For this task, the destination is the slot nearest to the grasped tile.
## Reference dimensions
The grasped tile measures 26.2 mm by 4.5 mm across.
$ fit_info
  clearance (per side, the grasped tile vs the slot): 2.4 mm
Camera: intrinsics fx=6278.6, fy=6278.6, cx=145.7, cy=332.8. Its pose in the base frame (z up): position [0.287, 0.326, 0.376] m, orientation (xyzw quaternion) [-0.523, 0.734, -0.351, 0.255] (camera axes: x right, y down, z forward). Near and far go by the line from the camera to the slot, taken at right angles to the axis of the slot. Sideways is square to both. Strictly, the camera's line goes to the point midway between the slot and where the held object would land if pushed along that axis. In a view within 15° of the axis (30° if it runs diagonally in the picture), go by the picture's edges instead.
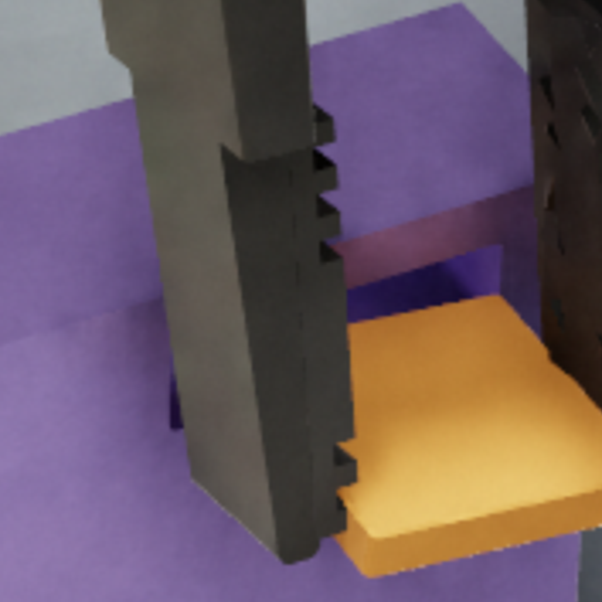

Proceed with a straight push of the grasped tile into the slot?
Not yet. Twist the grasped tile 6.9° counterclockwise, as seen from its tail end. Then guide it straight in.
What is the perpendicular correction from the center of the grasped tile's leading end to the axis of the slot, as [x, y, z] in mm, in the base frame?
[0.0, 0.3, -1.8]
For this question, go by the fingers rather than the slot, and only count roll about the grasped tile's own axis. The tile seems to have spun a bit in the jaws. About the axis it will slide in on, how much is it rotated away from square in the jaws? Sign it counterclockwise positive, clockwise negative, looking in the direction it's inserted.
-6.0°
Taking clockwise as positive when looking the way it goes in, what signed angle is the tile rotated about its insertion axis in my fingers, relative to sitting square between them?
6.0°
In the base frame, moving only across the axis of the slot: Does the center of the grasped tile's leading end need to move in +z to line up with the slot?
No
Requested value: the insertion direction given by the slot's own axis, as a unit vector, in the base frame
[0.99, 0.13, 0.00]
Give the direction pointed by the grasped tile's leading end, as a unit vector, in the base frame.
[0.99, 0.13, 0.01]
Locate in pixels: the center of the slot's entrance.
(336,336)
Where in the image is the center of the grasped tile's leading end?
(359,341)
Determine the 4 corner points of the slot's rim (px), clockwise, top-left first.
(169,344), (502,242), (498,330), (169,432)
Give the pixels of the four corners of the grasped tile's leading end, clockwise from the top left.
(222,348), (499,291), (491,334), (215,392)
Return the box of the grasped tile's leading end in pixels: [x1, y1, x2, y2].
[215, 291, 499, 392]
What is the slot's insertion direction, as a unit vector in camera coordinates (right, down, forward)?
[-0.44, -0.56, 0.70]
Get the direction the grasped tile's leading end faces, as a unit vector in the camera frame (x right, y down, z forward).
[-0.45, -0.57, 0.69]
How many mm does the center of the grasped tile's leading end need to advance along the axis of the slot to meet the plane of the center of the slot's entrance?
3.3 mm
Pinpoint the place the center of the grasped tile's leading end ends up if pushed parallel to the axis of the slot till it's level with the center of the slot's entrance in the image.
(340,319)
